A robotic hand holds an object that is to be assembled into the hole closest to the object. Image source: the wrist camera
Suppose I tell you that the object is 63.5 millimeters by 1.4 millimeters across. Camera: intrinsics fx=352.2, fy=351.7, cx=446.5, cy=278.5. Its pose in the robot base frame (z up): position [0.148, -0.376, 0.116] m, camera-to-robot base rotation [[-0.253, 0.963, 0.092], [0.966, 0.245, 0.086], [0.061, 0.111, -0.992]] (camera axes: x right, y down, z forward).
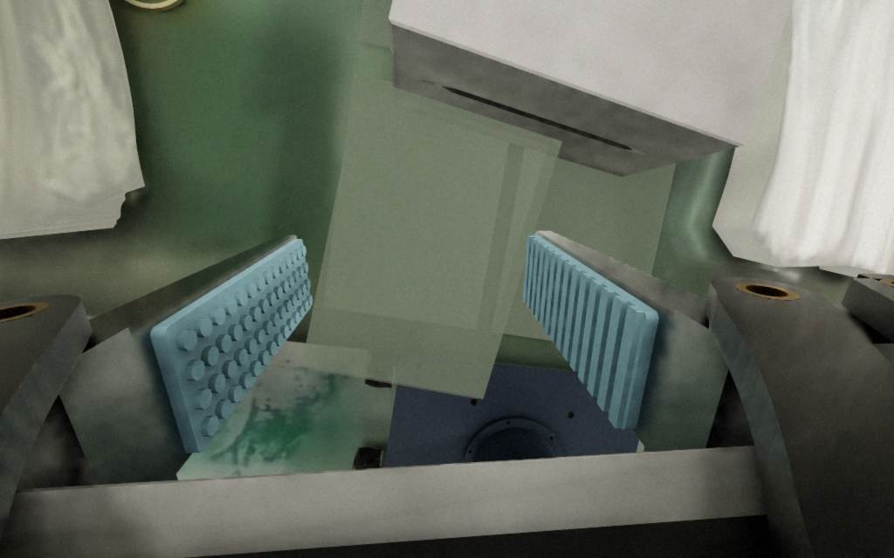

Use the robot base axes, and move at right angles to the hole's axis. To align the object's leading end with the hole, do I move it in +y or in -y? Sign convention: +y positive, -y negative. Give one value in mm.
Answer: 23.5

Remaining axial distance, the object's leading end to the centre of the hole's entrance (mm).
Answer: 4.7 mm

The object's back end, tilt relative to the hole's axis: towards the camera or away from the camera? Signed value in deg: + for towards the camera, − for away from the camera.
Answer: -5

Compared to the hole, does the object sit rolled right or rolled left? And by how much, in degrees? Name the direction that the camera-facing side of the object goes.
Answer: 1 degree right

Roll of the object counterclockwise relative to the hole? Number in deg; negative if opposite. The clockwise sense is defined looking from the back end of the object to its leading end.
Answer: -1

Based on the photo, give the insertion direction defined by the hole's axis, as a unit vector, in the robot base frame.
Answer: [-1.00, 0.00, 0.00]

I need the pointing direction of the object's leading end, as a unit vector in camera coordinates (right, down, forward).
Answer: [0.26, -0.95, -0.17]

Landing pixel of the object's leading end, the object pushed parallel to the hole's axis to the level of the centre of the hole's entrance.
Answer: (470, 94)

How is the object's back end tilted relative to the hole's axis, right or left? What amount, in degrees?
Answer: 1 degree left

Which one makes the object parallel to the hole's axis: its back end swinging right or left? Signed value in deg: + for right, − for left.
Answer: 1

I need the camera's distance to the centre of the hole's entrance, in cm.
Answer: 12.4 cm

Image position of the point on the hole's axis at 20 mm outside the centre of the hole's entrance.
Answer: (524, 183)

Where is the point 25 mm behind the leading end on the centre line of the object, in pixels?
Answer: (445, 193)

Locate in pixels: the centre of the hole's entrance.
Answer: (541, 119)

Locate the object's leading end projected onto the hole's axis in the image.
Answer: (537, 134)

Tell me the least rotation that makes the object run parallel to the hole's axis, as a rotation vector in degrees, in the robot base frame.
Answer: [0, -5, 0]

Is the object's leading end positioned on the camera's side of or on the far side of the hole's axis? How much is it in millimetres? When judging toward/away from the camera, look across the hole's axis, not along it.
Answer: 5.5 mm to the camera's side

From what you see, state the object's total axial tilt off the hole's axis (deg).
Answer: 5
